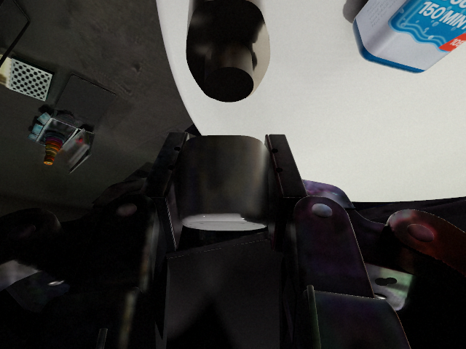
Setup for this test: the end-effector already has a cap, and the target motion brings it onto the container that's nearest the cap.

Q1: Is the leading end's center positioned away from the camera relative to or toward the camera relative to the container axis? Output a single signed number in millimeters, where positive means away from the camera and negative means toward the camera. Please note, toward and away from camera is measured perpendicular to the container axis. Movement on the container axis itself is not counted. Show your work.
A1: Leading end at [226, 161], container at [229, 86]
Gap along the axis ≈ 25.7 mm
Pushed straight on, it lands at [225, 104]
Its miss has a component of 17.5 px away from the camera
Scale that way ≈ 1.76 px/mm
Offset = 17.5 / 1.76 = 9.9 mm
Final answer: 9.9
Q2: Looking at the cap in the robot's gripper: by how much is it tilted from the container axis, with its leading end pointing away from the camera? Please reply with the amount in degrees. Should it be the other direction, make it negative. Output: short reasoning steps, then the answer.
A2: Leading end at [226, 161]
20 mm back along its center line: [225, 217]
If it were straight, that would be at [226, 216]
The difference has a component of 1.5 px away from the camera
At about 0.67 px/mm, that's 1.5 / 0.67 = 2.2 mm
Its tail end leans asin(2.2 / 20) = 6° that way, so its leading end points toward the camera
Final answer: -6
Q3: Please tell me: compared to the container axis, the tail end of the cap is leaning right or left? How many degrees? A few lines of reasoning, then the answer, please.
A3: Leading end at [226, 161]
20 mm back along its center line: [225, 217]
If it were straight, that would be at [226, 216]
The difference has a component of 1.1 px left
At about 2.98 px/mm, that's 1.1 / 2.98 = 0.4 mm
Its tail end leans asin(0.4 / 20) = 1° that way, so its leading end points right
Final answer: Left, 1°
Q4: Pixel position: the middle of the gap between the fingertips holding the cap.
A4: [226, 156]
